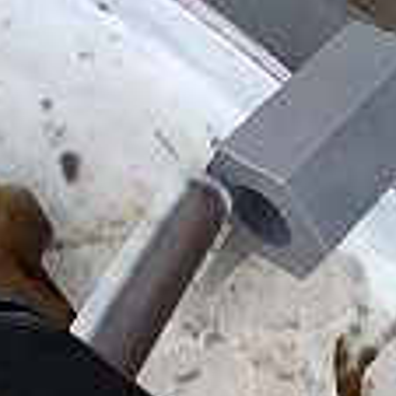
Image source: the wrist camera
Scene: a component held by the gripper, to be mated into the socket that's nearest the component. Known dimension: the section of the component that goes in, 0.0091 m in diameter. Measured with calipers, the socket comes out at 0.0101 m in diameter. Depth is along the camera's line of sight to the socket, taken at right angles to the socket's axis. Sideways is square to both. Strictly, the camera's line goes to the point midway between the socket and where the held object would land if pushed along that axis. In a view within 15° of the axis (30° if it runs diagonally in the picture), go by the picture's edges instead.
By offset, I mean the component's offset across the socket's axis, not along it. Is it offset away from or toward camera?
Away

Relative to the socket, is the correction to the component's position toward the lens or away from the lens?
Toward the lens

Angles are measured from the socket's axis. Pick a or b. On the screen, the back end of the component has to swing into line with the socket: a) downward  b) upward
b

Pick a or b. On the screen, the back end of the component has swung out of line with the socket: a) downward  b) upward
a

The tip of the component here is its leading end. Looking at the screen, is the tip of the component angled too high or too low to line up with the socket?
Too high

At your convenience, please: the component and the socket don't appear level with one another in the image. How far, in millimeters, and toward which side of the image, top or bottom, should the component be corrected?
Toward the bottom, 7 mm
